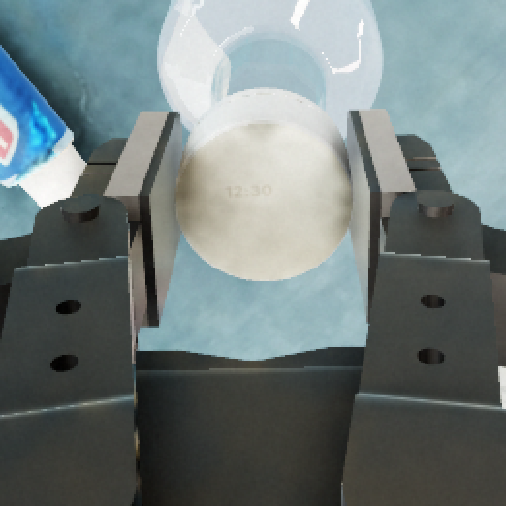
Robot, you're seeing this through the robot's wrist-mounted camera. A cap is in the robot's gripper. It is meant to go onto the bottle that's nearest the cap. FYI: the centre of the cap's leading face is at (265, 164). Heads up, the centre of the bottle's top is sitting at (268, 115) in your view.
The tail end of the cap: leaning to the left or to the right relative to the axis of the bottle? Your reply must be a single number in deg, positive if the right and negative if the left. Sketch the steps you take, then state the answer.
Leading end at (265, 164)
10 mm back along its center line: (264, 187)
If it were straight, that would be at (264, 192)
The difference has a component of 0.4 px to the right
At about 5.51 px/mm, that's 0.4 / 5.51 = 0.1 mm
Its tail end leans asin(0.1 / 10) = 1° that way, so its leading end points to the left
Answer: 1
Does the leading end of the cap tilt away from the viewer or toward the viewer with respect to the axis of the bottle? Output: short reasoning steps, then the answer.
If it were straight, the cap would be seen about 30° from end-on
It's seen about 25° from end-on
Its tail end leans 30 - 25 = 5° toward the viewer, so its leading end points away from the viewer
Answer: Away
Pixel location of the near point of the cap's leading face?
(270, 87)
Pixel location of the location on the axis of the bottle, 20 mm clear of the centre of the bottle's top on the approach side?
(265, 162)
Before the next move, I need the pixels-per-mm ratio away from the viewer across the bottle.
4.2
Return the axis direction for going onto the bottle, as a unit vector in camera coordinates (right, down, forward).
[-0.01, -0.44, 0.90]
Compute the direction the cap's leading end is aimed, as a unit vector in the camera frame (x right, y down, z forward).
[-0.03, -0.35, 0.94]
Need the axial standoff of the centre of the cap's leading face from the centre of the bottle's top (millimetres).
21.5 mm
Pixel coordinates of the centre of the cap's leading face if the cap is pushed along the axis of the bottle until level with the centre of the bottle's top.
(268, 114)
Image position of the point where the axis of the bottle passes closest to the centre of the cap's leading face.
(265, 166)
